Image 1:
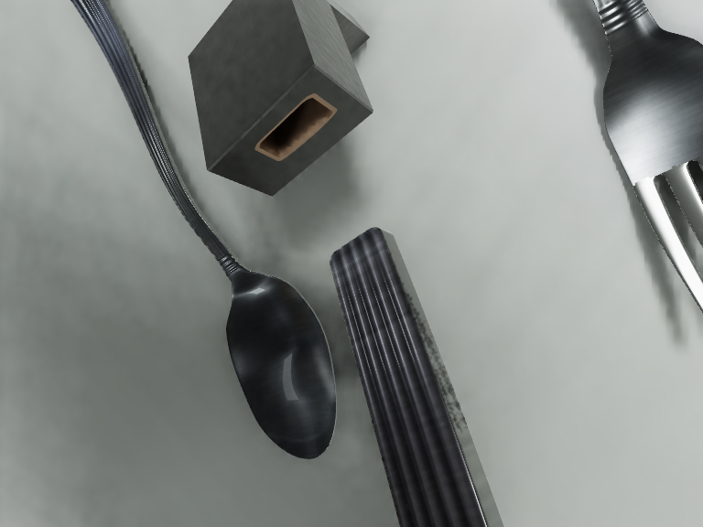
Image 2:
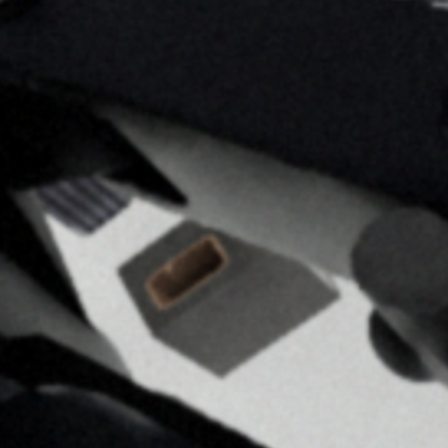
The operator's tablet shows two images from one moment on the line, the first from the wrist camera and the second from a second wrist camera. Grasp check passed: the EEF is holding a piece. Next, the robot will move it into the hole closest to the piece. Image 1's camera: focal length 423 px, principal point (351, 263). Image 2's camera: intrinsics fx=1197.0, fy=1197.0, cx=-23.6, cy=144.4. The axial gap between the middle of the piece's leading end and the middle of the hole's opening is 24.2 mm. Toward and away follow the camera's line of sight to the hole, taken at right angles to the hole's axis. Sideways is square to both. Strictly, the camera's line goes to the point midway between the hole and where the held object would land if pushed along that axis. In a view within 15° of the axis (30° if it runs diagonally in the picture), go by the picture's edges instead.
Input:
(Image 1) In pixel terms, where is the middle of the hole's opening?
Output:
(295, 130)
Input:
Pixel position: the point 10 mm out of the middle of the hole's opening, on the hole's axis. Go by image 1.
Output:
(307, 172)
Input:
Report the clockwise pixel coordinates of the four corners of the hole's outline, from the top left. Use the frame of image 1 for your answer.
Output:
(256, 146), (310, 95), (335, 113), (283, 159)
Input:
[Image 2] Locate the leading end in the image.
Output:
(105, 211)
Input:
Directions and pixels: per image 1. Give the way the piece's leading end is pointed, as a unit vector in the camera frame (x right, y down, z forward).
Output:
[-0.26, -0.88, 0.40]
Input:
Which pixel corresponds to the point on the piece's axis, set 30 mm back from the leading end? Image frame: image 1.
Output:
(416, 426)
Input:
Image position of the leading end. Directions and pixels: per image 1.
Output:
(358, 243)
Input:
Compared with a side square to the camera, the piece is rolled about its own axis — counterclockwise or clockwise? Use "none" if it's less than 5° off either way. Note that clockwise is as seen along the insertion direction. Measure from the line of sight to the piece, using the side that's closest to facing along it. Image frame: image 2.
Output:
clockwise
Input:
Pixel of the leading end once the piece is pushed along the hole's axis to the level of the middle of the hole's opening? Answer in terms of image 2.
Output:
(163, 254)
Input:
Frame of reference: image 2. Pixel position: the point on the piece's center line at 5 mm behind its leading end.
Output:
(92, 201)
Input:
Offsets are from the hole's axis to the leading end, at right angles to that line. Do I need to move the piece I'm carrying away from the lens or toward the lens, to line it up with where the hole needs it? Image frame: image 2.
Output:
I need to move it toward the lens.
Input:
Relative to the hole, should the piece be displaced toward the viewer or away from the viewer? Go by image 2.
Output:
Toward the viewer
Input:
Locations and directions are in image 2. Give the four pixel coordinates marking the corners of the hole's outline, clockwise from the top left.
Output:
(147, 280), (208, 236), (226, 263), (163, 308)
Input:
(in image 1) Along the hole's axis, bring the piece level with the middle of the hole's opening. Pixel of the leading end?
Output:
(323, 136)
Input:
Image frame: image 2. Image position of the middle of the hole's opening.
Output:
(186, 272)
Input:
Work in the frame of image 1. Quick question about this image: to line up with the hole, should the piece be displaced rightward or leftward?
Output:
It should be displaced leftward.
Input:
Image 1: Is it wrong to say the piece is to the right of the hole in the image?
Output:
No
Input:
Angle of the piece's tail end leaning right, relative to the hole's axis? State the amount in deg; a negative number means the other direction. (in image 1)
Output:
-1
